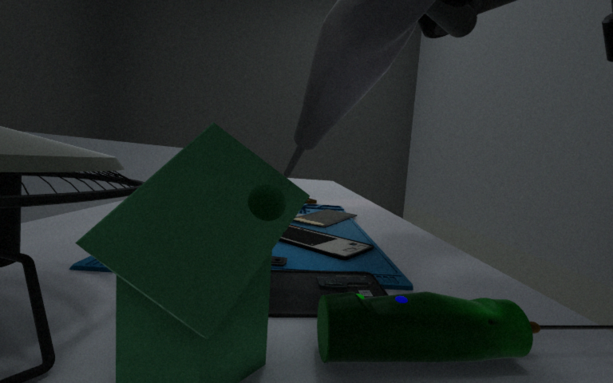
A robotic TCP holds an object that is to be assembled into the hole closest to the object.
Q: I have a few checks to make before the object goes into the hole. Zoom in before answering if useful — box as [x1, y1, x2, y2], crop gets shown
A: [190, 40, 400, 250]
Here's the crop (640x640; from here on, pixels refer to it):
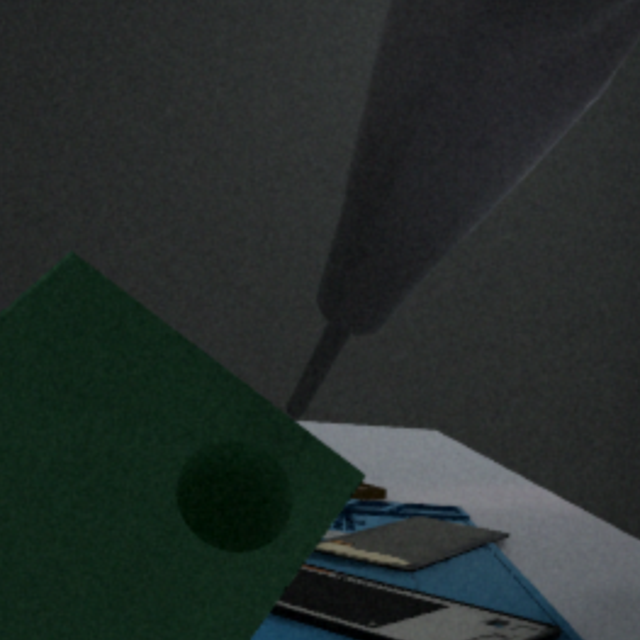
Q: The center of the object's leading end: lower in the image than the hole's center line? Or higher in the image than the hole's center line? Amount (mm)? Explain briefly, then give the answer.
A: Leading end at (295, 409), hole at (235, 495)
Gap along the axis ≈ 12.1 mm
Pushed straight in, it lands at (264, 457)
Its miss has a component of 42.2 px up in the image
Scale that way ≈ 8.45 px/mm
Offset = 42.2 / 8.45 = 5.0 mm
Answer: higher, 5.0 mm
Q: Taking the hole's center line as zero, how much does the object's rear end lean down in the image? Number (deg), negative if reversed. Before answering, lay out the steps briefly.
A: Leading end at (295, 409)
30 mm back along its center line: (407, 203)
If it were straight, that would be at (414, 225)
The difference has a component of 21.7 px up in the image
At about 11.16 px/mm, that's 21.7 / 11.16 = 1.9 mm
Its rear end leans asin(1.9 / 30) = 4° that way, so its leading end points down in the image
Answer: -4
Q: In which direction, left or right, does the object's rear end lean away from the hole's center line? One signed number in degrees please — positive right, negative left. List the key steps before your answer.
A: Leading end at (295, 409)
30 mm back along its center line: (407, 203)
If it were straight, that would be at (414, 225)
The difference has a component of 5.9 px left
At about 13.21 px/mm, that's 5.9 / 13.21 = 0.4 mm
Its rear end leans asin(0.4 / 30) = 1° that way, so its leading end points right
Answer: -1
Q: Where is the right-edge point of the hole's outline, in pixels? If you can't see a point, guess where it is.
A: (292, 503)
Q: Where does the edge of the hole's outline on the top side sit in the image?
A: (238, 441)
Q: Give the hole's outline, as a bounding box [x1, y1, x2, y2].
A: [176, 441, 292, 552]
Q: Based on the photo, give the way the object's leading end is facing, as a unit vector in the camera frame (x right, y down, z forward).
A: [-0.32, 0.45, 0.83]
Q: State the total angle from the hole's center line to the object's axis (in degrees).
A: 4°
